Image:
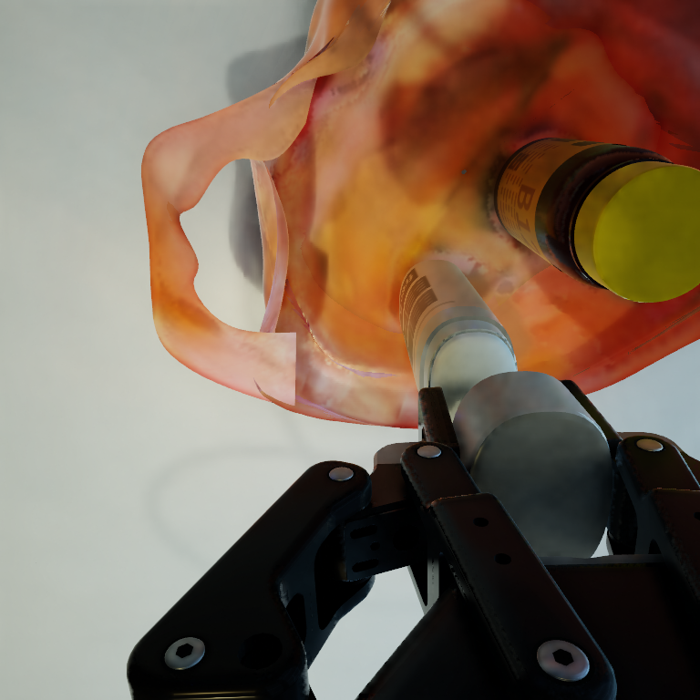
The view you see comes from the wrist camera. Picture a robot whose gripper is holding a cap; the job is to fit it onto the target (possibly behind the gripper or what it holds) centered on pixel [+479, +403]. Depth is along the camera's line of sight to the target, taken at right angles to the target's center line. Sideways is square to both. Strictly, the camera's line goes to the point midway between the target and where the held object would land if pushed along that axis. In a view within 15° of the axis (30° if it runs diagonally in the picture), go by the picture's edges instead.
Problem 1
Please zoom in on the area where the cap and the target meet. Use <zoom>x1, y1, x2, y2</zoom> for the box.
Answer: <zoom>420, 270, 700, 550</zoom>
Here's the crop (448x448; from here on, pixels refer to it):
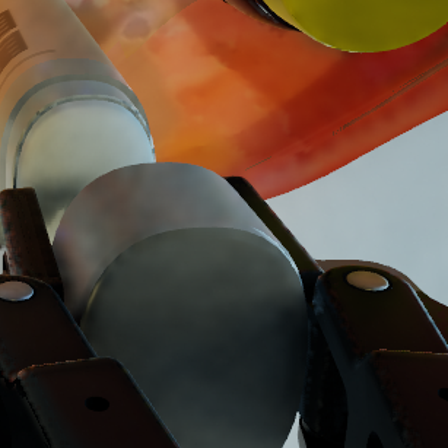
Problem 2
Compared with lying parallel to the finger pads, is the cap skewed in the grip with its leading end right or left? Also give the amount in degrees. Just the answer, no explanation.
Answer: 2° left
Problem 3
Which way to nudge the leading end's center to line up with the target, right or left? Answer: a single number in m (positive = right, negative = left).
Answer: -0.0023
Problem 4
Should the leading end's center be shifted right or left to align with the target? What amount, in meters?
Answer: 0.0023 m left
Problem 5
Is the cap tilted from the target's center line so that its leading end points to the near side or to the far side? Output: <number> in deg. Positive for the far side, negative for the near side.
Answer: +1
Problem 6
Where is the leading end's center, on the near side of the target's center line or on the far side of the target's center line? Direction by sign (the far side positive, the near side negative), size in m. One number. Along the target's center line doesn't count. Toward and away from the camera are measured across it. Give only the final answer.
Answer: -0.0031
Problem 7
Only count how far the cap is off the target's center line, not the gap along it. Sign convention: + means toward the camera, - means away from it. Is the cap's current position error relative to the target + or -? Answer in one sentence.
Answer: The error is +.
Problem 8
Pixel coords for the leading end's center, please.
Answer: (149, 294)
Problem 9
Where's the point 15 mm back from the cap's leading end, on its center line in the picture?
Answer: (177, 349)
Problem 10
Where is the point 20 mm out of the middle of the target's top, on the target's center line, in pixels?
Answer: (119, 265)
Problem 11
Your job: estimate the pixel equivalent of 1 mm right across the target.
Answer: 5.3
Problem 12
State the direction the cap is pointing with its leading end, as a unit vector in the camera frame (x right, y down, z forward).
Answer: [0.00, -0.34, 0.94]
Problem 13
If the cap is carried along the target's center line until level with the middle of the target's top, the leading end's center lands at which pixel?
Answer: (98, 195)
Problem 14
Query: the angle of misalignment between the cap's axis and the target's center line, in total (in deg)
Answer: 1
